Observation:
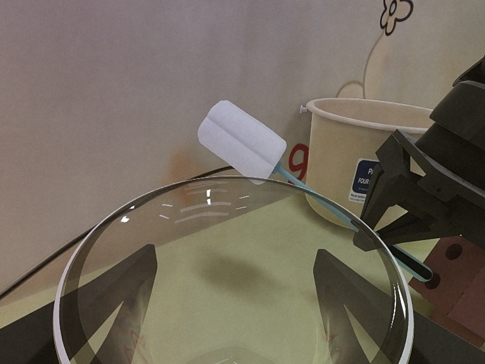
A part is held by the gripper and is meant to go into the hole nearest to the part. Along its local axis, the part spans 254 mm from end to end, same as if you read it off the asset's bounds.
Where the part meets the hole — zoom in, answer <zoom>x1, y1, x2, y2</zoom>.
<zoom>360, 200, 470, 310</zoom>
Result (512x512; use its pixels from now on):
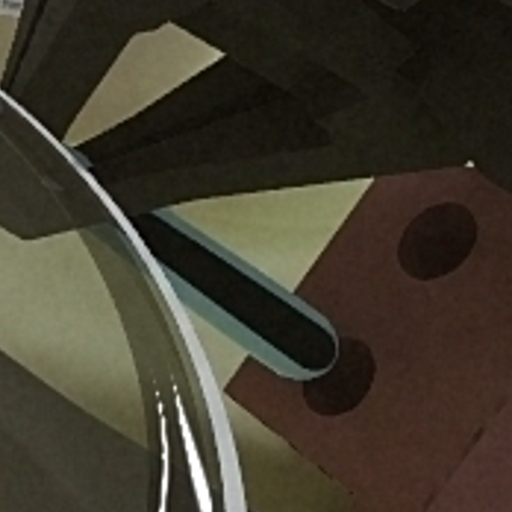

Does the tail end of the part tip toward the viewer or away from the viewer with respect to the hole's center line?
toward

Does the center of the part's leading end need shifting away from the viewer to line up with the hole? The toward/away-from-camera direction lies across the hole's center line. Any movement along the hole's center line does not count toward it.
yes

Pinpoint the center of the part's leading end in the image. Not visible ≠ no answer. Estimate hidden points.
(322, 361)

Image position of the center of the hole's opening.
(337, 376)

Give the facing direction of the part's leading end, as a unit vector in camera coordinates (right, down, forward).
[0.81, 0.58, 0.00]

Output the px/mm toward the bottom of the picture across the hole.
4.8

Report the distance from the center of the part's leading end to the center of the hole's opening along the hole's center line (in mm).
7.8 mm

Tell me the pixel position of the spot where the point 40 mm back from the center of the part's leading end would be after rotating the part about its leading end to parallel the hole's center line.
(150, 257)

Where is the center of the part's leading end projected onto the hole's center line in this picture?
(304, 356)

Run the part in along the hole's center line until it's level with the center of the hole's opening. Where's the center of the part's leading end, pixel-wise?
(356, 381)
